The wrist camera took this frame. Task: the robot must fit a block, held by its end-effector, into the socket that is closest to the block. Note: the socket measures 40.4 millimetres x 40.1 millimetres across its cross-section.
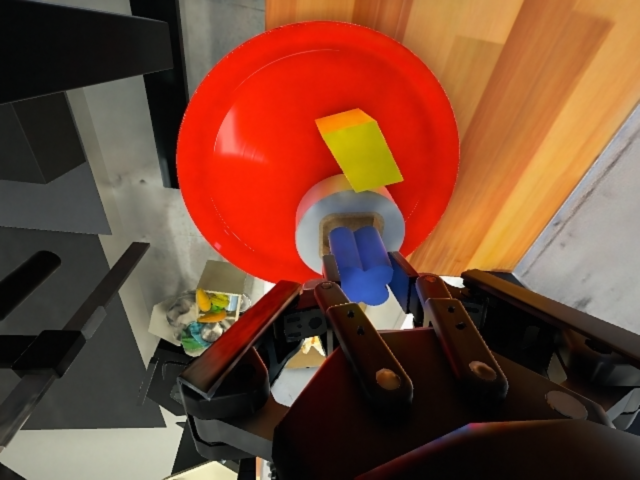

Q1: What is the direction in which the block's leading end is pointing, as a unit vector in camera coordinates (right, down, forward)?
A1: [-0.06, -0.61, 0.79]
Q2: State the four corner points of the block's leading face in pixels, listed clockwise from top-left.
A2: (328, 226), (380, 225), (373, 264), (327, 265)
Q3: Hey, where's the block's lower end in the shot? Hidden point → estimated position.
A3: (352, 246)
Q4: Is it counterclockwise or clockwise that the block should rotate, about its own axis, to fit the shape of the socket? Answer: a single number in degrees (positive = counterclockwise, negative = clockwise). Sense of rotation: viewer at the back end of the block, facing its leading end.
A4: 0
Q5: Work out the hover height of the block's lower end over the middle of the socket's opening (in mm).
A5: 3 mm
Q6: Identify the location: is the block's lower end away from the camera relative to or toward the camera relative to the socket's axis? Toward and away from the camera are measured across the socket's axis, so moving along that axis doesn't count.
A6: Away
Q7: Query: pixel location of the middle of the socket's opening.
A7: (350, 239)
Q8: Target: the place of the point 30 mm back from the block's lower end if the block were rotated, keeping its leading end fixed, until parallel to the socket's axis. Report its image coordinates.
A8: (360, 275)
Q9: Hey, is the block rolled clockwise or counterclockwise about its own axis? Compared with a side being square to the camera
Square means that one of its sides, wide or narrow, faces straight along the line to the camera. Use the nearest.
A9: Clockwise
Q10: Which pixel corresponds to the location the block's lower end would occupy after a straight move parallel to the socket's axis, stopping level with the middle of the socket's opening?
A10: (351, 243)
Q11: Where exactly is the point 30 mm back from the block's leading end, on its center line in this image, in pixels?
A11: (360, 276)
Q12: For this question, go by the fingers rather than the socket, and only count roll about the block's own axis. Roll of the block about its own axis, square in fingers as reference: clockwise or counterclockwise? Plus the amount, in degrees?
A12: Clockwise, 2°
